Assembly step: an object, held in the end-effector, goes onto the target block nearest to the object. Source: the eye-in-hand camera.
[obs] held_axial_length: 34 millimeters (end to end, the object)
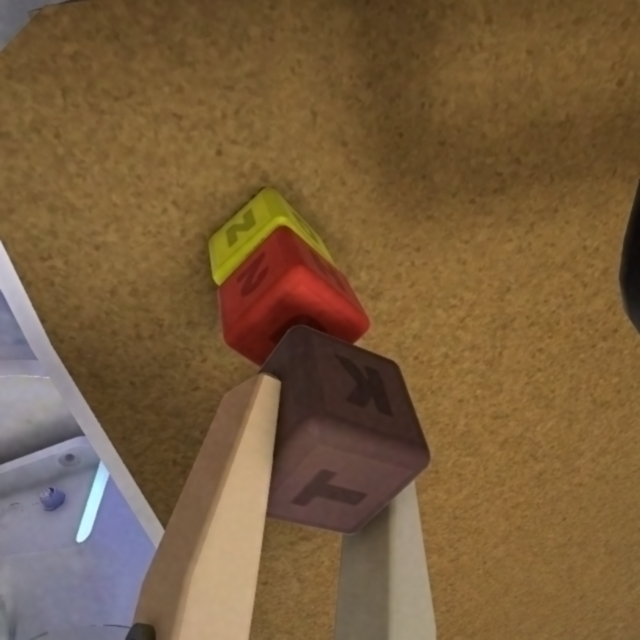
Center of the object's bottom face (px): x=315, y=381
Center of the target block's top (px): x=300, y=336
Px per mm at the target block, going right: 3.3
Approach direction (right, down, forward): [-0.22, -0.53, 0.82]
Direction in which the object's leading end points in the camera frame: [-0.14, -0.63, 0.77]
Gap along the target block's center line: 20 mm
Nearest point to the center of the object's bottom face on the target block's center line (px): x=314, y=376
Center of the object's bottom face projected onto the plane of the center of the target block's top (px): x=301, y=340
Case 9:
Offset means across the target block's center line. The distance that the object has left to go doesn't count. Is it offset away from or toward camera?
Away
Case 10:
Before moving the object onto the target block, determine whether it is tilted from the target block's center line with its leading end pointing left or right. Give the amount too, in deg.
6 deg right
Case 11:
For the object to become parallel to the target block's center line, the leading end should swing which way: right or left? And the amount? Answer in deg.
6 deg left
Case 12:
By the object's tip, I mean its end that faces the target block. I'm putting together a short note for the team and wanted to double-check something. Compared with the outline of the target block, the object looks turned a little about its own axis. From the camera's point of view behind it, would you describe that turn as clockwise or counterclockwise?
Counterclockwise
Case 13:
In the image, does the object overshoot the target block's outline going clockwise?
No.
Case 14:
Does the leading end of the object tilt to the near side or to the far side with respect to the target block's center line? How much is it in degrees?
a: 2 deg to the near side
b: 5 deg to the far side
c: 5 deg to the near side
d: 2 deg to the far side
c
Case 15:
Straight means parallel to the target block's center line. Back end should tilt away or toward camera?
toward
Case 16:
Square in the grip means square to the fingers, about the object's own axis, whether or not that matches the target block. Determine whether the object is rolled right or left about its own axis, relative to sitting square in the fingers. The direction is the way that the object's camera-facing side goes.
Left
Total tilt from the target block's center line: 8 deg
